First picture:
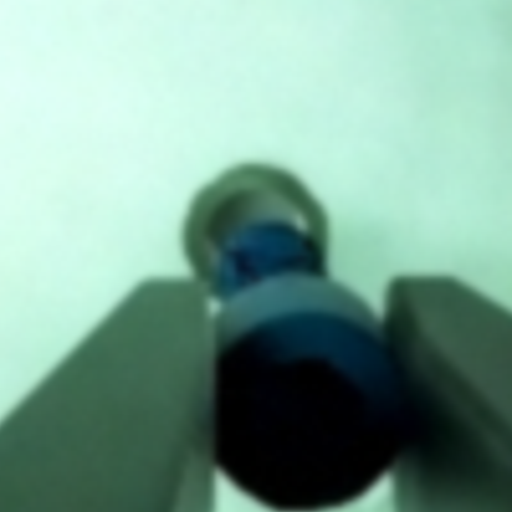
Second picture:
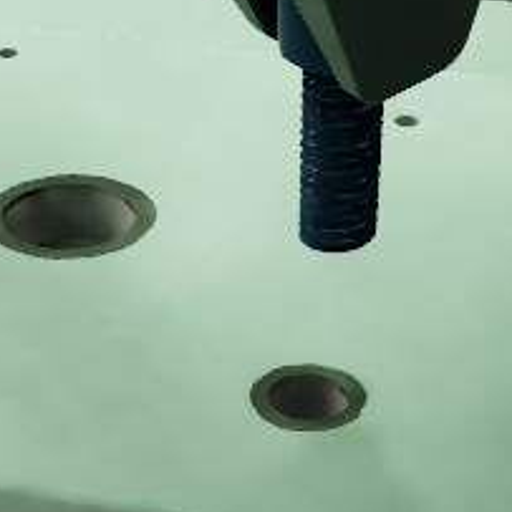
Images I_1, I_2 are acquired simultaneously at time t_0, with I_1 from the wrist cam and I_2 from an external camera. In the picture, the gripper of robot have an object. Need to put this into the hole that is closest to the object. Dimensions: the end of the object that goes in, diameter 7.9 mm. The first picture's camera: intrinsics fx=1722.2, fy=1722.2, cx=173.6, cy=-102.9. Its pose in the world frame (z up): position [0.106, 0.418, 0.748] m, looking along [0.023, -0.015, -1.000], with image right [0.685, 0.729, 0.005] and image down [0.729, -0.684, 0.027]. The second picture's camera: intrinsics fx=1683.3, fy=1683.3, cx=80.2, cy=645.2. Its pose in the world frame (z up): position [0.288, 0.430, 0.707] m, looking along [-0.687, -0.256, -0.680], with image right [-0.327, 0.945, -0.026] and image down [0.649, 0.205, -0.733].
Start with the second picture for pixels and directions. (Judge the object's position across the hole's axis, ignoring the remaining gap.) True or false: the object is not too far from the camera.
False

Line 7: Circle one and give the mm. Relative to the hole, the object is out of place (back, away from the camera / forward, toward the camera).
Back, away from the camera, 1.1 mm

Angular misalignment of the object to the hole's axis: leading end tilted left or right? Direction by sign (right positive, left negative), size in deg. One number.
2

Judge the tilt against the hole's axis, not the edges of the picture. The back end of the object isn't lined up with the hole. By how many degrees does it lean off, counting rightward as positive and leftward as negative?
-2°

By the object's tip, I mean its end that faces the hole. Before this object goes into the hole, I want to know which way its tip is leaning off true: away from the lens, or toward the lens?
Away from the lens

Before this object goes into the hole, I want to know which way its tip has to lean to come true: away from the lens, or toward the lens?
Toward the lens

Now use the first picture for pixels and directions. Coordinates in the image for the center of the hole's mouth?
x=255, y=239

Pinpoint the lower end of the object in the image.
x=270, y=270

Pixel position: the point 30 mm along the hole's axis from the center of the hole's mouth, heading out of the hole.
x=278, y=337

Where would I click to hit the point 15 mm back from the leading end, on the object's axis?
x=287, y=339

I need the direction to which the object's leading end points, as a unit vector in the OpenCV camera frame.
[-0.02, -0.09, 1.00]

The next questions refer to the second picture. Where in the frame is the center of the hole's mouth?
x=307, y=396

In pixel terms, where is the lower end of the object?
x=337, y=232

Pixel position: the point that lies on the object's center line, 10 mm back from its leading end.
x=341, y=143

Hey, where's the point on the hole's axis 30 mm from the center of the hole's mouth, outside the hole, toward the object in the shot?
x=328, y=139

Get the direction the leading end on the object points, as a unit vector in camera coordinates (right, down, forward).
[0.07, 0.70, 0.71]

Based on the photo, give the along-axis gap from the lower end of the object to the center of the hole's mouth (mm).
19.4

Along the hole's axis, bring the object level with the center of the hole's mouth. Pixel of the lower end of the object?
x=323, y=391

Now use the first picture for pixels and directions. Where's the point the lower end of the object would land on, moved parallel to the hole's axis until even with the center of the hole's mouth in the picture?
x=257, y=215
